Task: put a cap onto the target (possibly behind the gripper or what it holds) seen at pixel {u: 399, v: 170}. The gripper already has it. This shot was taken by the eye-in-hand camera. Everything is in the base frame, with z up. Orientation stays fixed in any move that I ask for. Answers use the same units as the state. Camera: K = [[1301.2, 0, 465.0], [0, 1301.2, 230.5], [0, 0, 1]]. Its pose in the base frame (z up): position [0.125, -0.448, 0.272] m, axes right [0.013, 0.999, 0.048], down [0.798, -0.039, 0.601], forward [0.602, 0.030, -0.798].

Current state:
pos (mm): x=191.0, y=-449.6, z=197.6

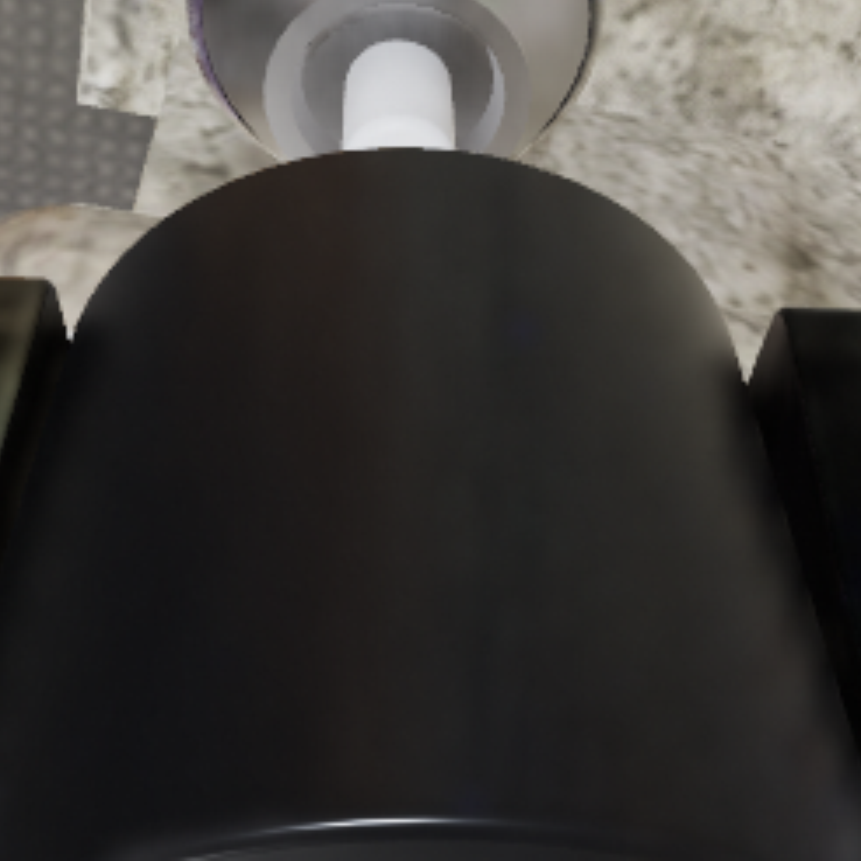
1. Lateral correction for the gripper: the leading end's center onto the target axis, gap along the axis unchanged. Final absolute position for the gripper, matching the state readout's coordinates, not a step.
x=194.8, y=-449.9, z=197.6

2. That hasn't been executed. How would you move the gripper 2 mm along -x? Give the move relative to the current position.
x=-2.0, y=0.0, z=0.0
